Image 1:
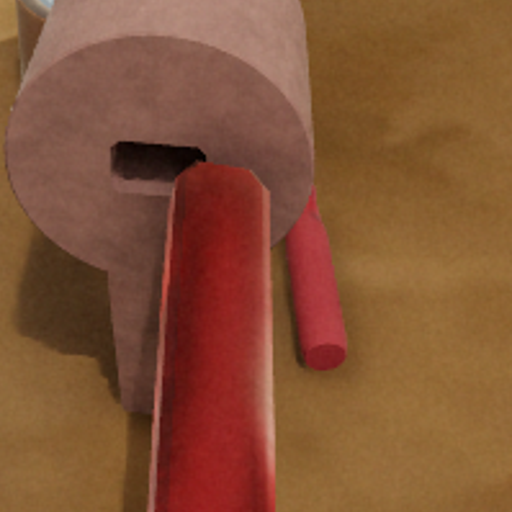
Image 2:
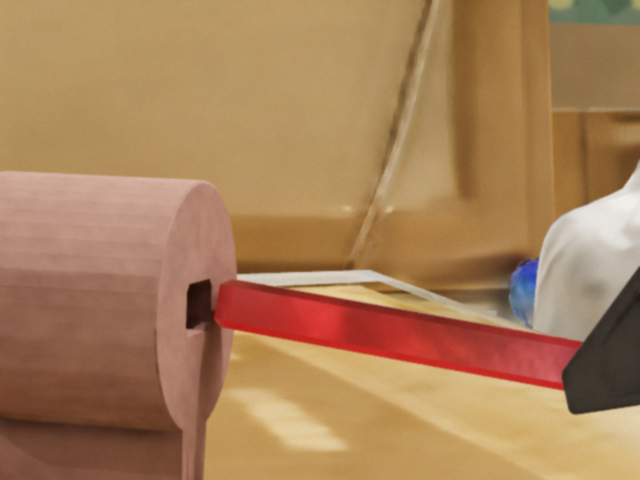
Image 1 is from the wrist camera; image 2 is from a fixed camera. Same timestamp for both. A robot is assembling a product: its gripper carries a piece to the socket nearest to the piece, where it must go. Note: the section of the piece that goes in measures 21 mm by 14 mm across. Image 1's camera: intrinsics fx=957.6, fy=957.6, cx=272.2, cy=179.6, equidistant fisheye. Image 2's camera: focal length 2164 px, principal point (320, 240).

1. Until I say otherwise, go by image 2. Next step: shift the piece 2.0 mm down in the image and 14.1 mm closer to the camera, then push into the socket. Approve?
No. Tilt the piece's back end 6.5° up in the image, pivoting on its leading end. Twist it 7.1° counterclockwise, as seen from its back end. Then make that move, and push it straight in.
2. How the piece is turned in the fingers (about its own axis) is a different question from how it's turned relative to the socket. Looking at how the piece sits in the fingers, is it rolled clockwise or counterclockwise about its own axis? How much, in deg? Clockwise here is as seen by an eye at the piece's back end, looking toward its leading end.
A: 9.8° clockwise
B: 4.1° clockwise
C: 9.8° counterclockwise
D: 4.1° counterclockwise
A
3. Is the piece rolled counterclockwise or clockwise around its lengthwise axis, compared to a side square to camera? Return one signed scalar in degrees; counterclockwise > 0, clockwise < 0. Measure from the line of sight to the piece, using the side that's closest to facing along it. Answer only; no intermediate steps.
1.4
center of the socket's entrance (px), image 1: (157, 170)
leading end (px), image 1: (219, 180)
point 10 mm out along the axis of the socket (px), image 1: (153, 198)
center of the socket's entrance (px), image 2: (199, 307)
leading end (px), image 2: (222, 301)
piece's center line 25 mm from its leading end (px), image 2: (305, 317)
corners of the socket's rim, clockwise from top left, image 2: (187, 284), (211, 278), (210, 329), (185, 337)
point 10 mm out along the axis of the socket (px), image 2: (232, 309)
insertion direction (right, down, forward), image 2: [-0.96, -0.05, 0.26]
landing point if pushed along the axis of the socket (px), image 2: (214, 301)
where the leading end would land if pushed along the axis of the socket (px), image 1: (219, 174)
